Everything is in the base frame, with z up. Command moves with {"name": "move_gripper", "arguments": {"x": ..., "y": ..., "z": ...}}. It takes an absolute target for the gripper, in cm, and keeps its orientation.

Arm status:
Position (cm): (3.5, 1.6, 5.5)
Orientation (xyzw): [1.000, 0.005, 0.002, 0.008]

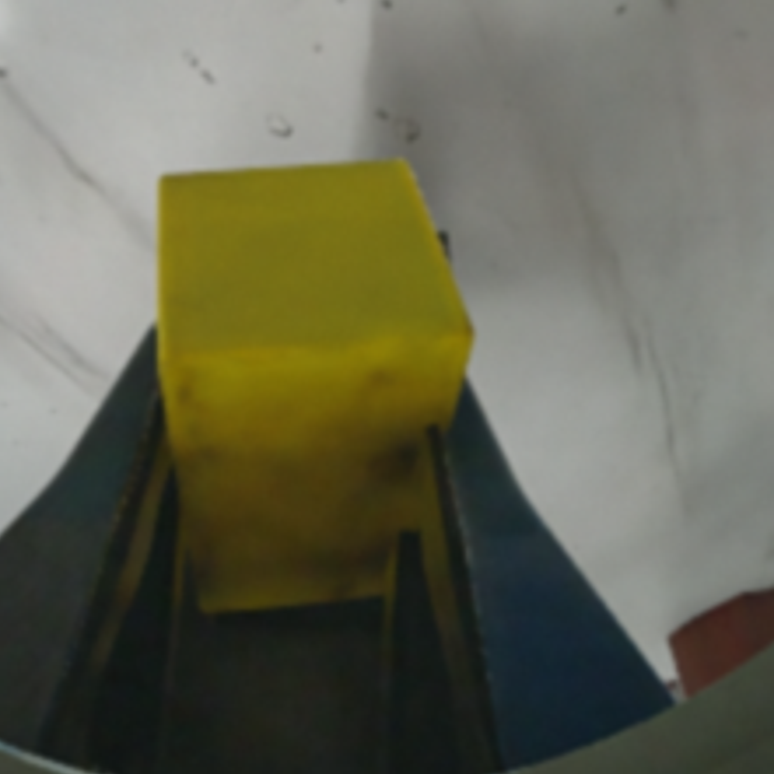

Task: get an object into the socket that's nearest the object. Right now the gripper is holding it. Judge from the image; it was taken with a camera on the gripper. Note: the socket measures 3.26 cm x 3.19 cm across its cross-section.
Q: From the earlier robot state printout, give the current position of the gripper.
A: (3.5, 1.6, 5.5)
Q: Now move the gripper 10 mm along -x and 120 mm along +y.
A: {"name": "move_gripper", "arguments": {"x": 2.5, "y": 13.6, "z": 5.5}}
